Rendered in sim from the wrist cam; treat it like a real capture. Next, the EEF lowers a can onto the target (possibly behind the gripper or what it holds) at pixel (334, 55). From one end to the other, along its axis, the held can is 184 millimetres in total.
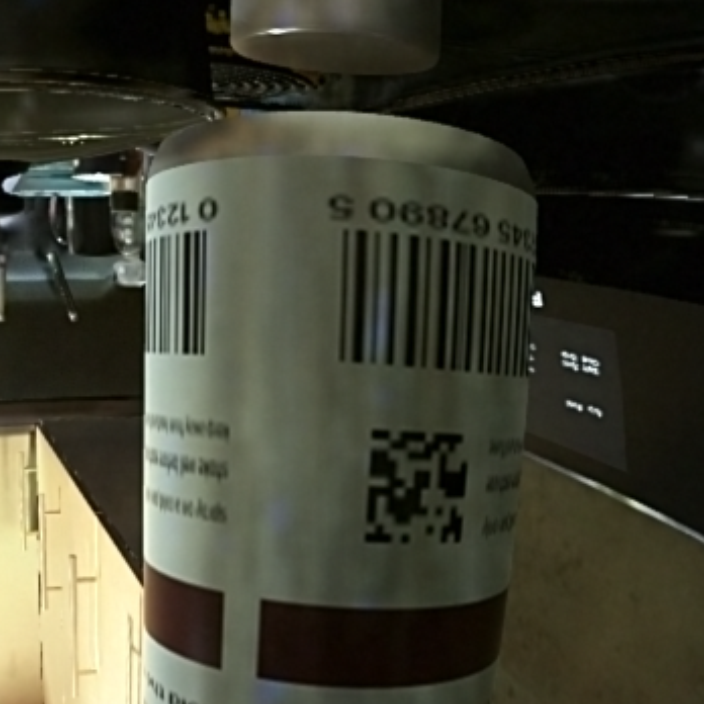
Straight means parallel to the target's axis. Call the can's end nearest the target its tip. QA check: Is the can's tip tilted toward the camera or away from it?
The tip is tilted 5° away from the camera.

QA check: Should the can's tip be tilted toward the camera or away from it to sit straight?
The tip should be tilted 5° toward the camera.

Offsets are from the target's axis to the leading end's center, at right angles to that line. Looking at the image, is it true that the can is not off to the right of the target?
No

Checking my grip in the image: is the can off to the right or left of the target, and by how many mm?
Right, 1 mm

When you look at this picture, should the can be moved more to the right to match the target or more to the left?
left

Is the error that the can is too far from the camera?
Yes

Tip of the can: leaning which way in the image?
Left

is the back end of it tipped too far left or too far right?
right
